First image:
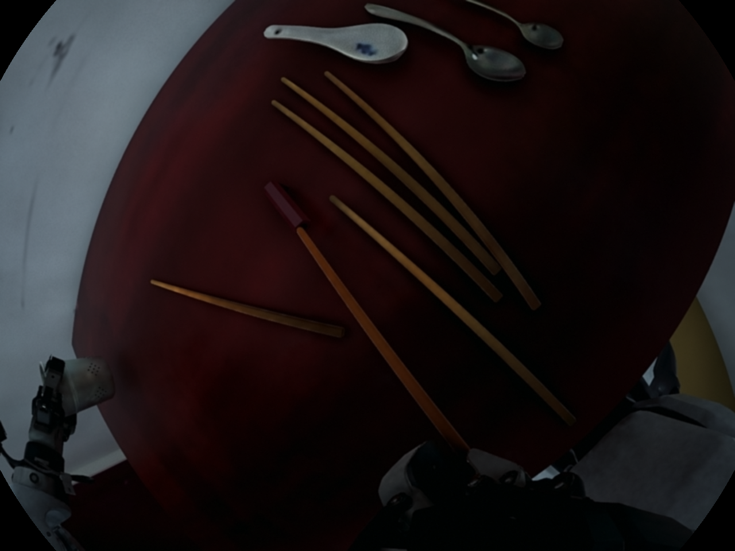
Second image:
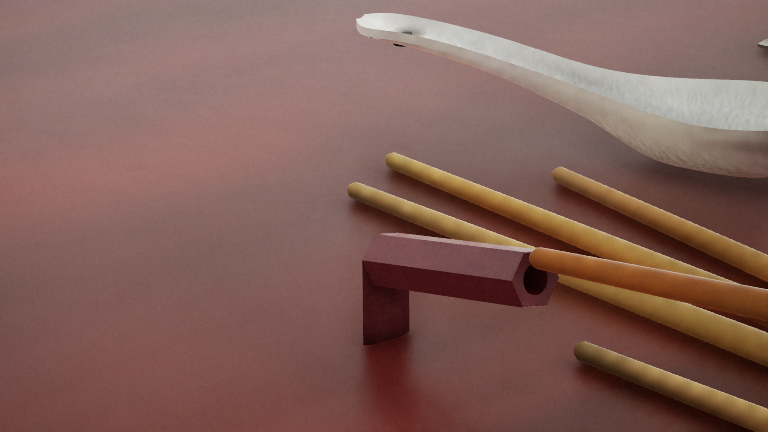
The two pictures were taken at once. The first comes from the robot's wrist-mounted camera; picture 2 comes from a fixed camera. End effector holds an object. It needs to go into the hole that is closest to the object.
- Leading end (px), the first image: (298, 228)
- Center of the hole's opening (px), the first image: (303, 227)
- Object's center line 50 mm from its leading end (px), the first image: (342, 291)
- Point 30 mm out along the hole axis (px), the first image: (328, 258)
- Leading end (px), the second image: (535, 257)
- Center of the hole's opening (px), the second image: (535, 279)
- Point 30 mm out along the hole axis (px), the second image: (642, 293)
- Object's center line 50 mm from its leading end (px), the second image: (709, 293)
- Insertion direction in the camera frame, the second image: [-0.61, -0.07, 0.79]
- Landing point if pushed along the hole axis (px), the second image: (528, 256)
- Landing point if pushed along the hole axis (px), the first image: (297, 226)
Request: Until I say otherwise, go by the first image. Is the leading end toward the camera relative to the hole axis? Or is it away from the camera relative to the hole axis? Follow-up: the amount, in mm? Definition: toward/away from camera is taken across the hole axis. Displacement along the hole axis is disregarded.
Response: Toward, 4.3 mm
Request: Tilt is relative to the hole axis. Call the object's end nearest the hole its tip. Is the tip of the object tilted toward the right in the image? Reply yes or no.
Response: yes
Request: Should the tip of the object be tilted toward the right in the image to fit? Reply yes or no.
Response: no
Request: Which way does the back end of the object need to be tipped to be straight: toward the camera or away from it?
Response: The back end needs to be tipped toward the camera.
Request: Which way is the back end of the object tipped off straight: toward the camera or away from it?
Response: The back end is tipped away from the camera.
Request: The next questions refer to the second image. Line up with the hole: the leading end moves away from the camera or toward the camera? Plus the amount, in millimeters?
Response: Away, 2.7 mm
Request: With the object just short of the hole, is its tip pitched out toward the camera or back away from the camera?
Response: Back away from the camera
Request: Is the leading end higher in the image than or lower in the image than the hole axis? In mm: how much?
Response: Higher, 4.2 mm
